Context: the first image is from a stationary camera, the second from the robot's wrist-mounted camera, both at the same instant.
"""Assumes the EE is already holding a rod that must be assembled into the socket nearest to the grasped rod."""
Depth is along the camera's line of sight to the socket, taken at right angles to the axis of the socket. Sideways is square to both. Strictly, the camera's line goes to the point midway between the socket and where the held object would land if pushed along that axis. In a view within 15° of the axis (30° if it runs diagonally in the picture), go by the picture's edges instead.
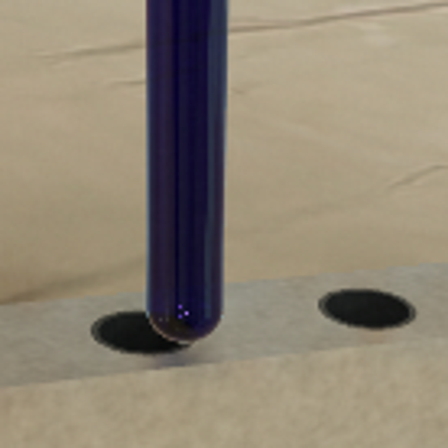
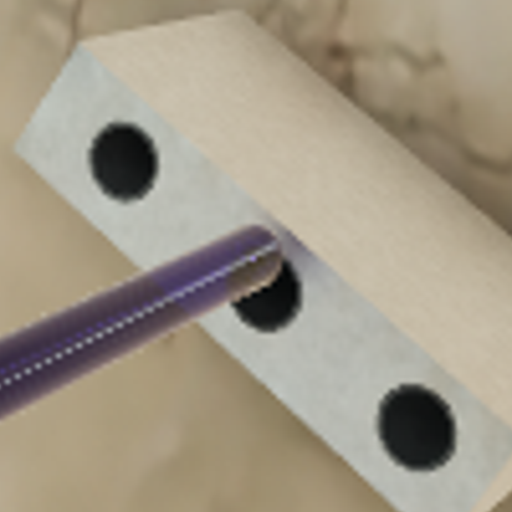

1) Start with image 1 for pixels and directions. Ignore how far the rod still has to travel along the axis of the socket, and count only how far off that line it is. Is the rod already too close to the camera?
Yes
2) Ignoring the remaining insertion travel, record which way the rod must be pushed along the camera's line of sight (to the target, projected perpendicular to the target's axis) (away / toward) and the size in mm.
Away, 2.8 mm
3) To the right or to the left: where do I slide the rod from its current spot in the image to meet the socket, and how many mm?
To the left, 3.3 mm
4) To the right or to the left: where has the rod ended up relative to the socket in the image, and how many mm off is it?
To the right, 3.3 mm
